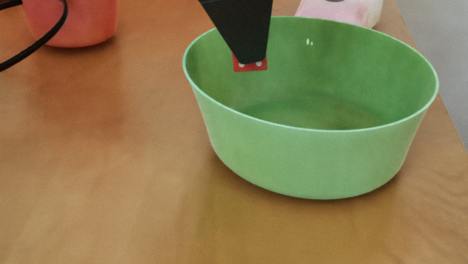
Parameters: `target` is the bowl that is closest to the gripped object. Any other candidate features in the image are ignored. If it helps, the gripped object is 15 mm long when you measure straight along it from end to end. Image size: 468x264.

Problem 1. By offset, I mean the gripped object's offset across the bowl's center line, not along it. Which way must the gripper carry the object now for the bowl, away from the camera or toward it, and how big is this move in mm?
Away from the camera, 22.3 mm.
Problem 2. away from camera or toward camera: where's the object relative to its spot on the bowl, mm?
toward camera, 22.3 mm
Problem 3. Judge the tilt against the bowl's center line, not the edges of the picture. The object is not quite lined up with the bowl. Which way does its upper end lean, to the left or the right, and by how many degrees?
To the left, 6°
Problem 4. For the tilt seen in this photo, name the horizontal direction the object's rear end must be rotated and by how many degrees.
Right, 6°
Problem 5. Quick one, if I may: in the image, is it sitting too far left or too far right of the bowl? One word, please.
left
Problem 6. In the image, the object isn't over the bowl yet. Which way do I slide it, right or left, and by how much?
Right, 27.0 mm
